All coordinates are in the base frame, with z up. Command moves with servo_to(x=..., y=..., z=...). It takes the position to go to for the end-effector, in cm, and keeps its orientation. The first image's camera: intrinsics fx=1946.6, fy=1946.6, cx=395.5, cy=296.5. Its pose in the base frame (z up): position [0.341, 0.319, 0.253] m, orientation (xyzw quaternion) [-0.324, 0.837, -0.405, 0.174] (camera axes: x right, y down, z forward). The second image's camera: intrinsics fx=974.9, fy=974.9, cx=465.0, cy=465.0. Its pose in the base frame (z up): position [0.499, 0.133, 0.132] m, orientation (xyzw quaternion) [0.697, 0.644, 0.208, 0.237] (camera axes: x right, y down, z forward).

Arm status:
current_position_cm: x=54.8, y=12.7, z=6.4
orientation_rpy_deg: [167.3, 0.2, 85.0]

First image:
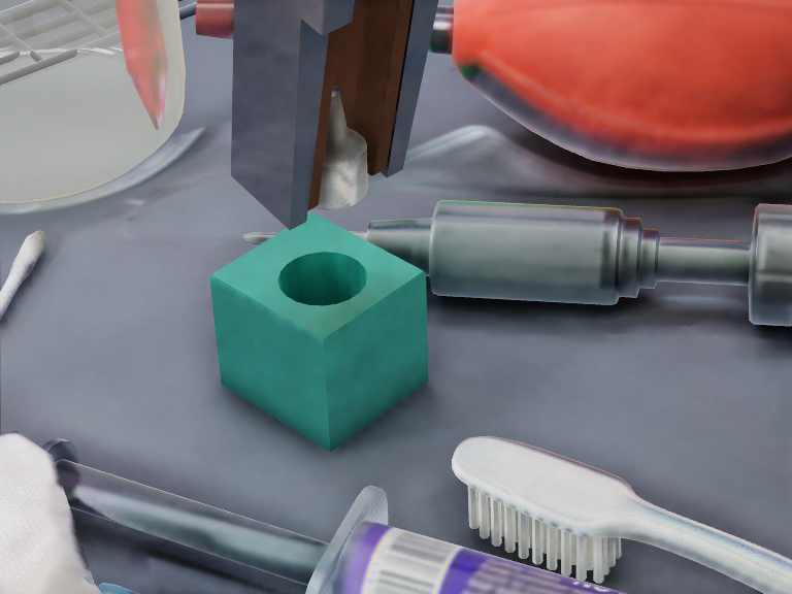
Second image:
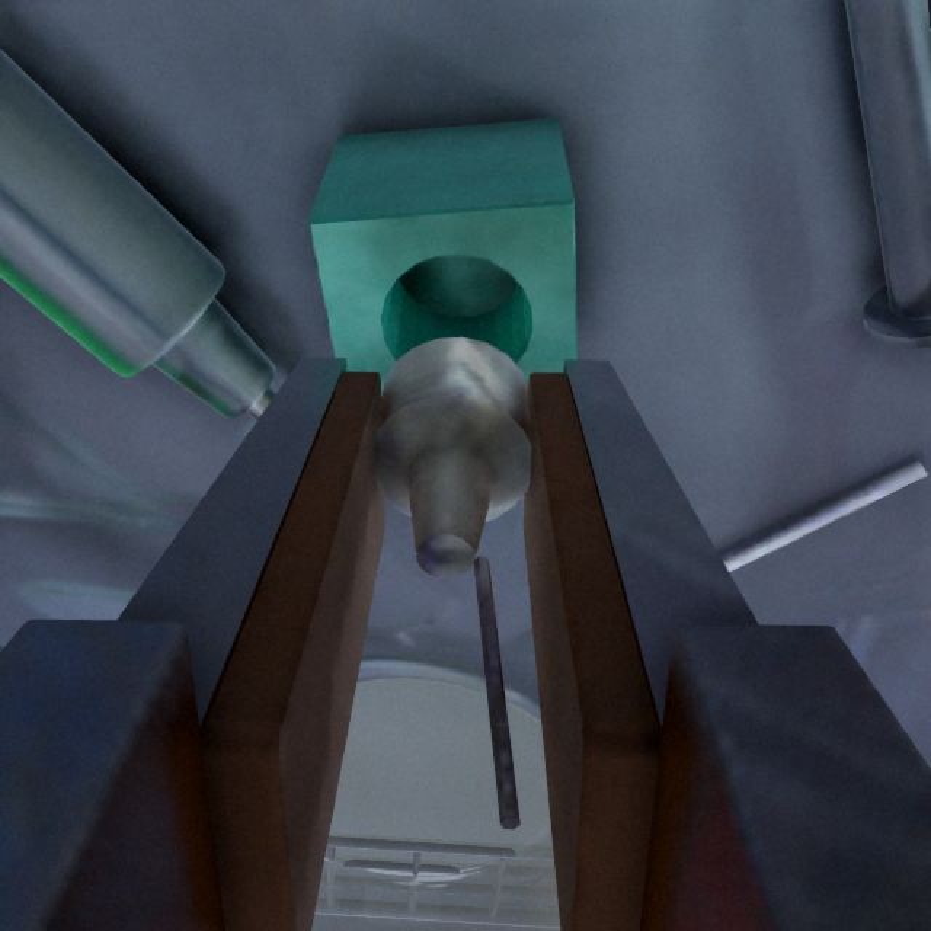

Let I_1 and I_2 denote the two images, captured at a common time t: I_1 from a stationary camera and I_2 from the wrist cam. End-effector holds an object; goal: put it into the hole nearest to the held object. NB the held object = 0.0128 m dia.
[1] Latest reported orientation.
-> [167.3, 0.2, 85.0]

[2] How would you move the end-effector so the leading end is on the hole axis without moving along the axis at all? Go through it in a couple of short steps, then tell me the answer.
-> Now at x=54.8, y=12.7, z=6.4
Move by x=0.4, y=-0.1, z=0.0
x: 54.8 + 0.4 = 55.2
y: 12.7 - 0.1 = 12.6
z: 6.4 + 0.0 = 6.4
Answer: servo_to(x=55.2, y=12.6, z=6.4)
